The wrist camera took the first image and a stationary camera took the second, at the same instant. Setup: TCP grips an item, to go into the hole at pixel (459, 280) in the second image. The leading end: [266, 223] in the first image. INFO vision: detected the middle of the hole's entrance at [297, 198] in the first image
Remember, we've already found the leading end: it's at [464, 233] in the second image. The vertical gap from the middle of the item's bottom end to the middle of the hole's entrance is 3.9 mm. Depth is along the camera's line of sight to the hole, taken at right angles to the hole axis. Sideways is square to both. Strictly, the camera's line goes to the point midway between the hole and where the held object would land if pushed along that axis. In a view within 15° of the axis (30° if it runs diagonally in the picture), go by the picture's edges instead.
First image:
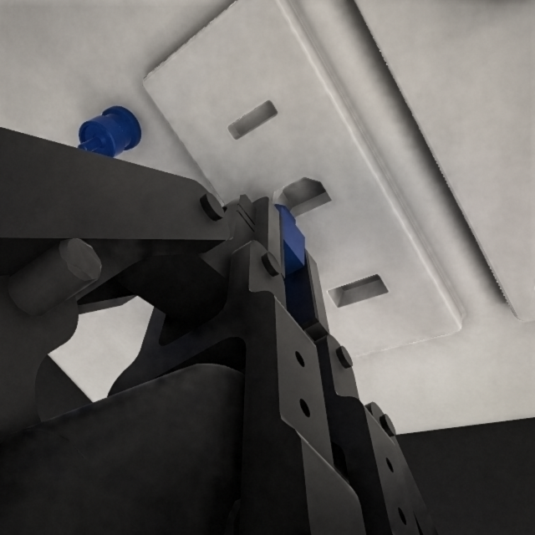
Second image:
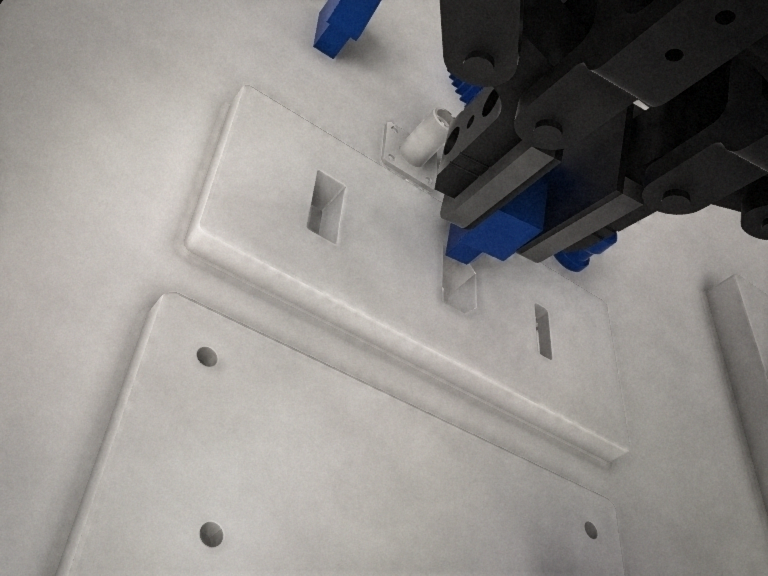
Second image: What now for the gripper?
Swing the item's tail end 16° away from the viewer, pivoting on its leading end. Move the item 8 mm toward the bottom of the picture and 9 mm toward the viewer. Then slide it straight in.
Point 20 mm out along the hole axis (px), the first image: [276, 230]
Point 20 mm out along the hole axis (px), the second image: [517, 232]
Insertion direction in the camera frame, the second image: [-0.58, 0.53, 0.62]
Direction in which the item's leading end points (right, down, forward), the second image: [-0.44, 0.39, 0.81]
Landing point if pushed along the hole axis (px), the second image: [454, 242]
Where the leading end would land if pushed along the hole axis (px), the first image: [271, 217]
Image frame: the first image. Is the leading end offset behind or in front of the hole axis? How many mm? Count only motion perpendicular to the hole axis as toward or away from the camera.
11 mm behind
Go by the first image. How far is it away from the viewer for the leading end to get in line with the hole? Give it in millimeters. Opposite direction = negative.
-11
